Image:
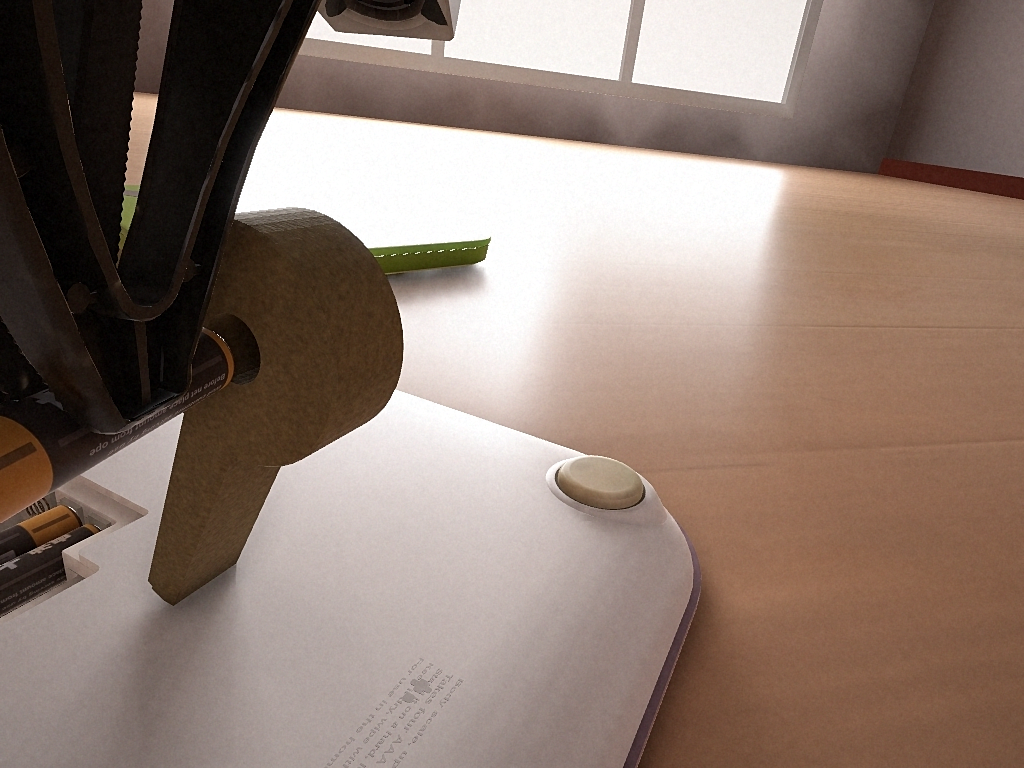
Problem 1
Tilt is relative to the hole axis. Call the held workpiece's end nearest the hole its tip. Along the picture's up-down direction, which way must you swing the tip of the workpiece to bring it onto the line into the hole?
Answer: Downward
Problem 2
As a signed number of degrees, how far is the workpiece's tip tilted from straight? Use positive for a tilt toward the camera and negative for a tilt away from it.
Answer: -13.1°
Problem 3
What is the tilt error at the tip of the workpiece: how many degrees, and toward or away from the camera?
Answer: 13.1° away from the camera
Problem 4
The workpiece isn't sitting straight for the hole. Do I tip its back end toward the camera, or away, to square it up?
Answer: Away
